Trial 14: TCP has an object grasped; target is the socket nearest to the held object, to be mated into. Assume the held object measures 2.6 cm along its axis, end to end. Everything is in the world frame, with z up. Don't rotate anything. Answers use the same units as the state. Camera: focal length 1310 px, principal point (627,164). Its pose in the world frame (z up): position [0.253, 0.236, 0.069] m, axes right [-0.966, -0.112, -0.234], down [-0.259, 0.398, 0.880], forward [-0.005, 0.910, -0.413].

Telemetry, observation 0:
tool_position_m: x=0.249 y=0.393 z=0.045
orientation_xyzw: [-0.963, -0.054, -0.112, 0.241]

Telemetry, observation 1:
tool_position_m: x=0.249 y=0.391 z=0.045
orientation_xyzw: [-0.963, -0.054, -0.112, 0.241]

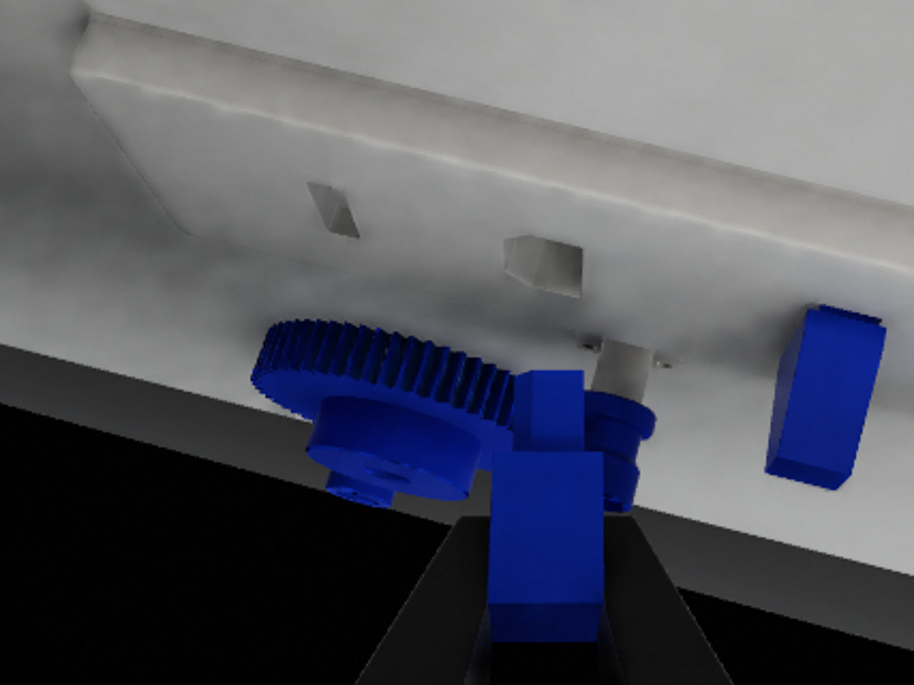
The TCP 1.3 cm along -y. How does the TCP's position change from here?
x=0.000 y=-0.013 z=0.000
